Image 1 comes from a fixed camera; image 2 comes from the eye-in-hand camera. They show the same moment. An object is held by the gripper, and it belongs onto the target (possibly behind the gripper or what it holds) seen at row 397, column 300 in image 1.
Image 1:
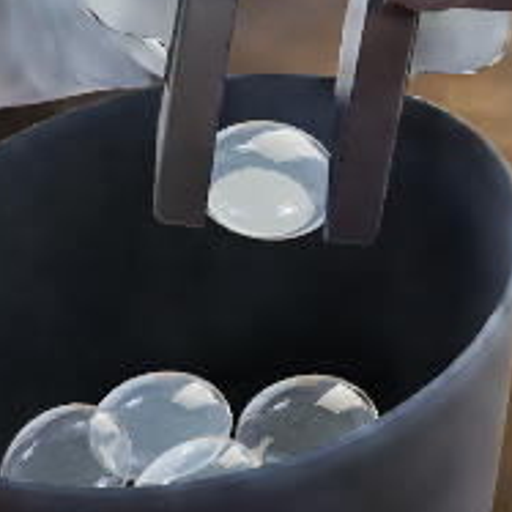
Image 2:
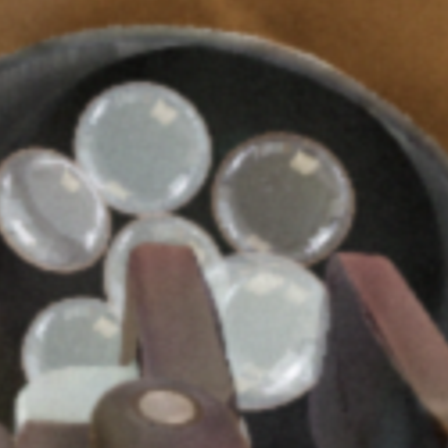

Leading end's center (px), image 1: (263, 200)
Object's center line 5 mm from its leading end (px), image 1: (267, 171)
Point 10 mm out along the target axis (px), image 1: (289, 337)
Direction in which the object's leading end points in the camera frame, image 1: [-0.18, 0.73, 0.66]
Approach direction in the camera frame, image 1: [0.11, 0.80, 0.59]
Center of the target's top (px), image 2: (277, 215)
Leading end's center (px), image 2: (246, 315)
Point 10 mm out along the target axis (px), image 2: (268, 242)
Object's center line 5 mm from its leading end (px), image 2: (252, 339)
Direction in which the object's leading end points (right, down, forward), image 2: [0.00, -0.37, 0.93]
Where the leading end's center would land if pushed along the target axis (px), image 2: (278, 217)
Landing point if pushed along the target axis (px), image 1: (302, 398)
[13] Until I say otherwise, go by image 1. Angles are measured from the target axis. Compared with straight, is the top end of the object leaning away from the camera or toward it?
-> Toward
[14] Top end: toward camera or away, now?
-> toward
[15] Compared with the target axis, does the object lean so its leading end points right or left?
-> Left
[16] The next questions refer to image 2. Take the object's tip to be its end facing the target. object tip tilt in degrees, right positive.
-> -17
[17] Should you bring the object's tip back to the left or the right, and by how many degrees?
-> The right, 17°
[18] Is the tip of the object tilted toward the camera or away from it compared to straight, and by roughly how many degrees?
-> Toward the camera, 3°
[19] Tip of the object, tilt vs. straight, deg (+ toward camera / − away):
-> 3°
